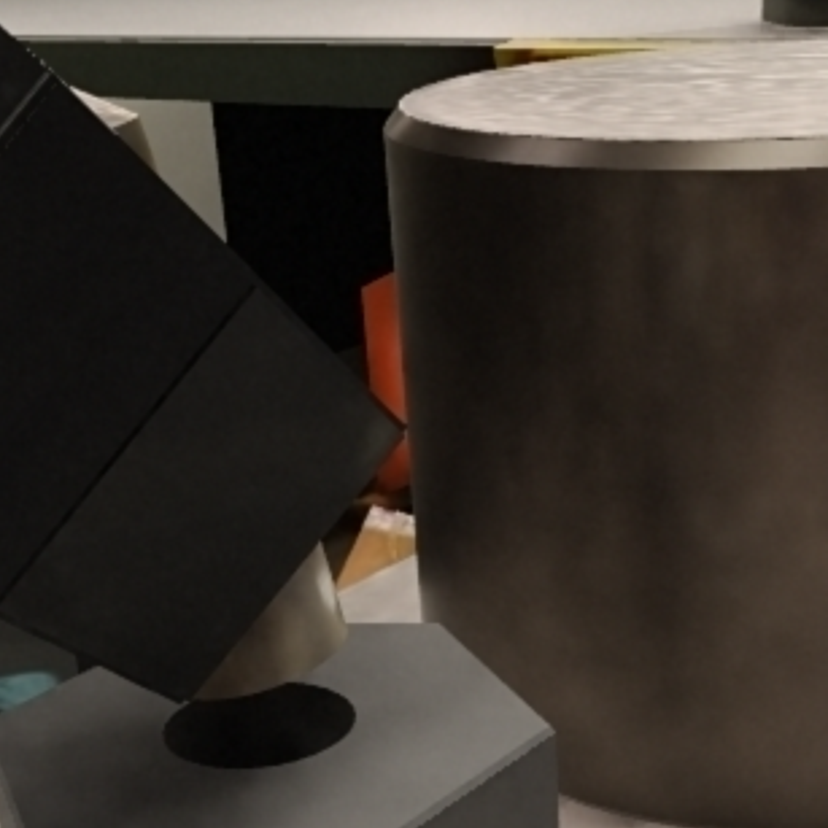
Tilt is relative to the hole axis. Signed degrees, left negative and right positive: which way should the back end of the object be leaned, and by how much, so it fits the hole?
+10.8°
